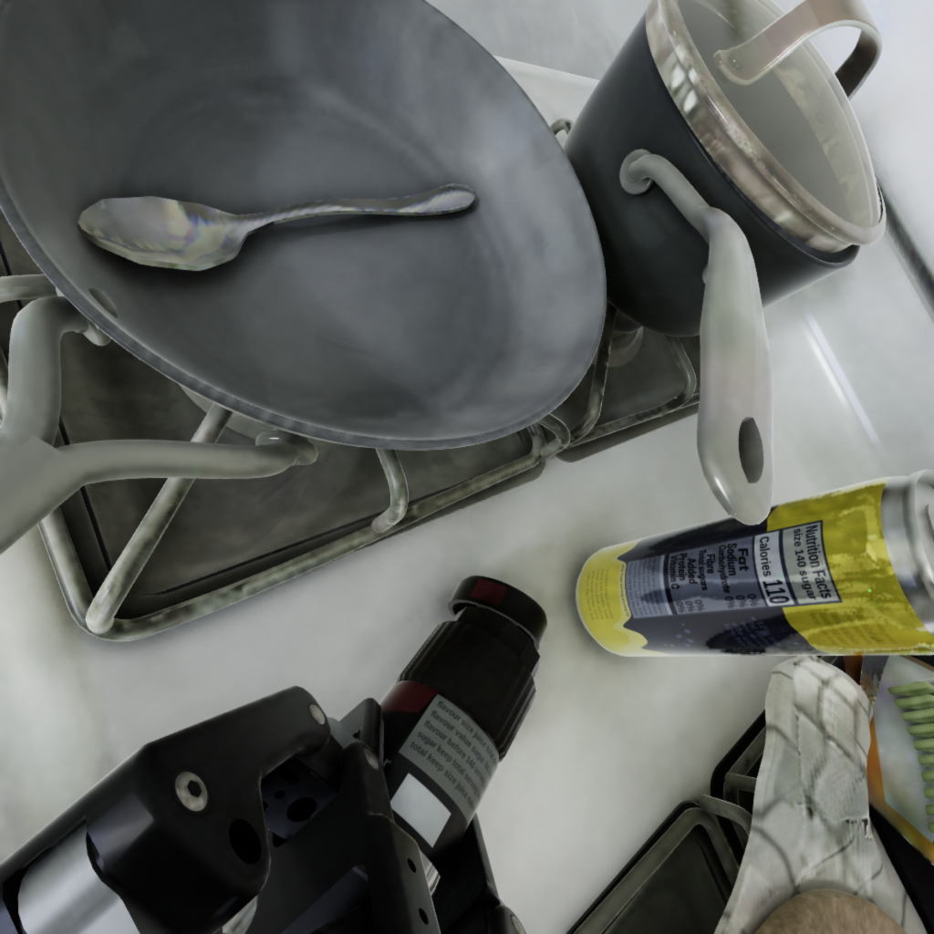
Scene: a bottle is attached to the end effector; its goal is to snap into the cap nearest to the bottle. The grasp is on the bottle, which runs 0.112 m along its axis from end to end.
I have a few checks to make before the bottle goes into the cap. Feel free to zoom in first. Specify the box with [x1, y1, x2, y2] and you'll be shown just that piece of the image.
[320, 430, 740, 850]
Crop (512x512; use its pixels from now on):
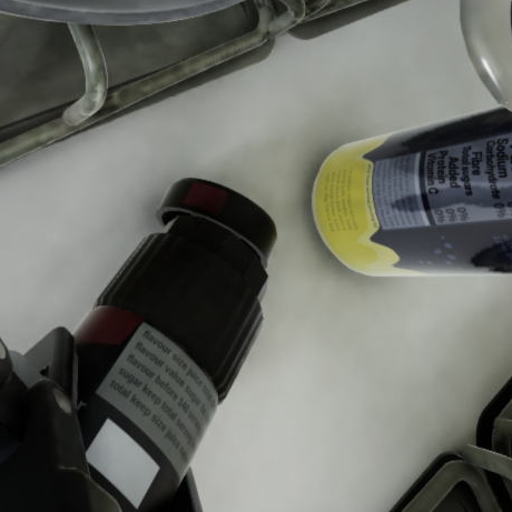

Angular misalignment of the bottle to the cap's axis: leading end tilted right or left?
Right

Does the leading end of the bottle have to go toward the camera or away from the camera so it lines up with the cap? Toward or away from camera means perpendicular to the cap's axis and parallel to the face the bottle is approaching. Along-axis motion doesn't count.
Away

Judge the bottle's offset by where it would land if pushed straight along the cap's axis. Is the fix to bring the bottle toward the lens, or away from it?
Away from the lens, 19.3 mm.

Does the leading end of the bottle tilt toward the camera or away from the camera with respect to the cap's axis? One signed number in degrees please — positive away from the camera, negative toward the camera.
+12

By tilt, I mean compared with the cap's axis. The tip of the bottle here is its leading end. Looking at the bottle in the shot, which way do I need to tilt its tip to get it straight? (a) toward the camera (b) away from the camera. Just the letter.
a

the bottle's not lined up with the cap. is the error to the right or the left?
to the right

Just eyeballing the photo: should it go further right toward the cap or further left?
It should go further left.

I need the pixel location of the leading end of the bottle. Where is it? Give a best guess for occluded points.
(215, 256)

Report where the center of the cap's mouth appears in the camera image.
(210, 240)

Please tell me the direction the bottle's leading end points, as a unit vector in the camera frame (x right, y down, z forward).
[0.52, -0.55, 0.65]

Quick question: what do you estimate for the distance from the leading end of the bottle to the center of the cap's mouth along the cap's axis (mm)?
9.9

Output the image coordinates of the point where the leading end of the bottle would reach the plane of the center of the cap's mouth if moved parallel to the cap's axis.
(228, 228)
